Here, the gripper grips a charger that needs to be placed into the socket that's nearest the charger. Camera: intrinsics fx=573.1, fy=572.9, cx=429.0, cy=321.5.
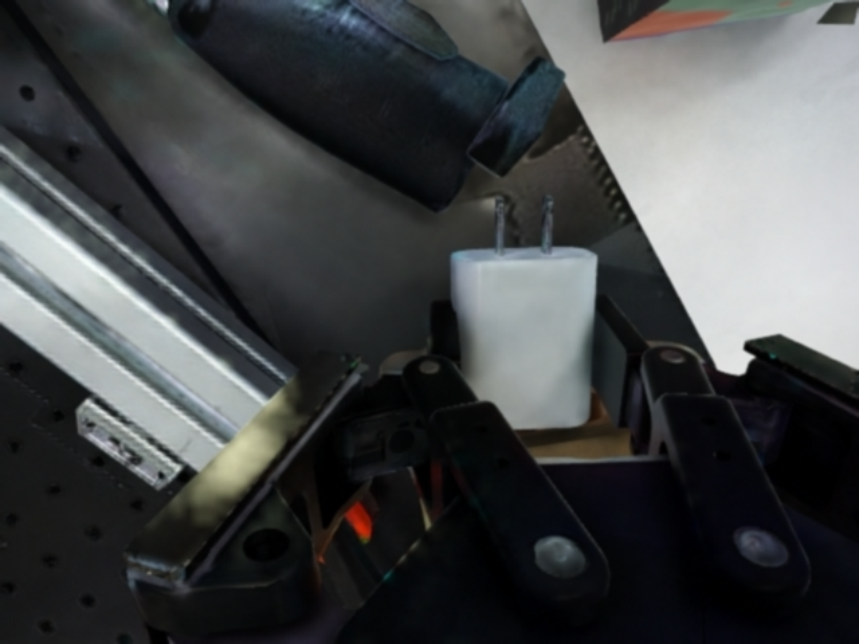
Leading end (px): [520, 413]
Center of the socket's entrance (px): [540, 411]
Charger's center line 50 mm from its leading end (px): [521, 243]
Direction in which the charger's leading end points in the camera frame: [0.03, 0.97, 0.26]
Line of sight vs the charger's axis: 66°
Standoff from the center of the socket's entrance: 4.7 mm
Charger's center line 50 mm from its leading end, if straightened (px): [497, 245]
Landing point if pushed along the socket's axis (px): [522, 427]
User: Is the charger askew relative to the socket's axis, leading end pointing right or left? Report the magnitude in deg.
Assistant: Left, 8°
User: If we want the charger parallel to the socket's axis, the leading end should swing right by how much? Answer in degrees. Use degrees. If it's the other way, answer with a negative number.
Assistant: 8
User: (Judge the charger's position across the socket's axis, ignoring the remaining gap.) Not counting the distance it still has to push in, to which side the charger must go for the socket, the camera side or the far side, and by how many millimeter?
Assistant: To the far side, 9.9 mm.
